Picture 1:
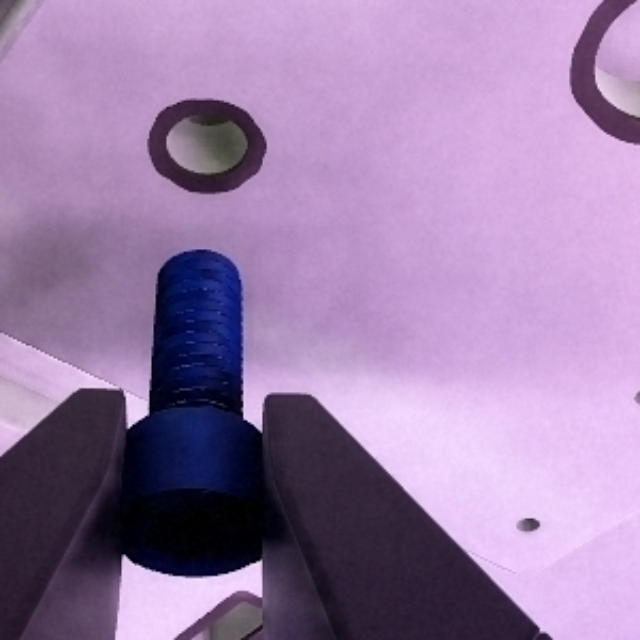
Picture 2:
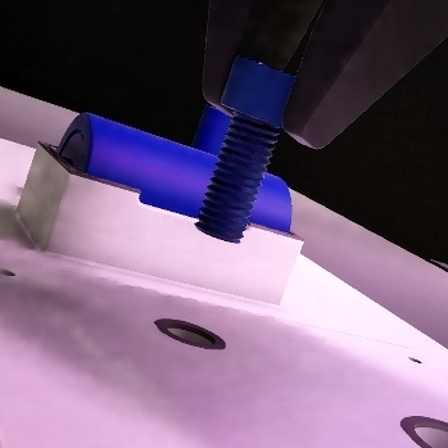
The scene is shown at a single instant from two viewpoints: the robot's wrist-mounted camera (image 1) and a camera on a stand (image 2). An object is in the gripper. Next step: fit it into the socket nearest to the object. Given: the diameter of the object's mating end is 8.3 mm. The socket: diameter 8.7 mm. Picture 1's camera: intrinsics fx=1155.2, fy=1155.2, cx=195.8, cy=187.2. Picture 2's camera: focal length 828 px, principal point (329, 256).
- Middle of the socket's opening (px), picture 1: (206, 147)
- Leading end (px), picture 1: (199, 280)
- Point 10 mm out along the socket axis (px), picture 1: (204, 207)
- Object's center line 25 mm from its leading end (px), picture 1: (192, 501)
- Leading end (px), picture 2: (217, 234)
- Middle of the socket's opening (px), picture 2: (191, 333)
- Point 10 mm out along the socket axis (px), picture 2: (210, 279)
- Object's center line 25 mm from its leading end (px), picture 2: (268, 88)
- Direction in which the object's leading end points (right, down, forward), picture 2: [-0.35, 0.92, 0.16]
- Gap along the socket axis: 0.0179 m
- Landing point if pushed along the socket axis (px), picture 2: (181, 334)
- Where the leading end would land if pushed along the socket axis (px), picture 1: (204, 166)
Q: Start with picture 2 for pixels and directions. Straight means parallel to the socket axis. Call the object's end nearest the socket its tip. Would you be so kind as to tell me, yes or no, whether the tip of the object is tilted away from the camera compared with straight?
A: Yes
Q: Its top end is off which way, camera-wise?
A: Toward the camera.
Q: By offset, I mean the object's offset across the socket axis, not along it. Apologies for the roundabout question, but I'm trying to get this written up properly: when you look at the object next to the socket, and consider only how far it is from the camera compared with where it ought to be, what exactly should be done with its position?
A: Move it farther from the camera
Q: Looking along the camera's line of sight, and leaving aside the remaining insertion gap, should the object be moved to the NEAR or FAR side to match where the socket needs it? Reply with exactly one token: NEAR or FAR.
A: FAR
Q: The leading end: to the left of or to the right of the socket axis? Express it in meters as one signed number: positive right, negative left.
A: -0.0014
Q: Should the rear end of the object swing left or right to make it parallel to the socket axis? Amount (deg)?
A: 0°
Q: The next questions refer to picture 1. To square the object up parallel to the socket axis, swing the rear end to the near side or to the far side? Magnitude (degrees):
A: Near side, 2°
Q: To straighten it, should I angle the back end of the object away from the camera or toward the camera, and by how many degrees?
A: Toward the camera, 2 degrees
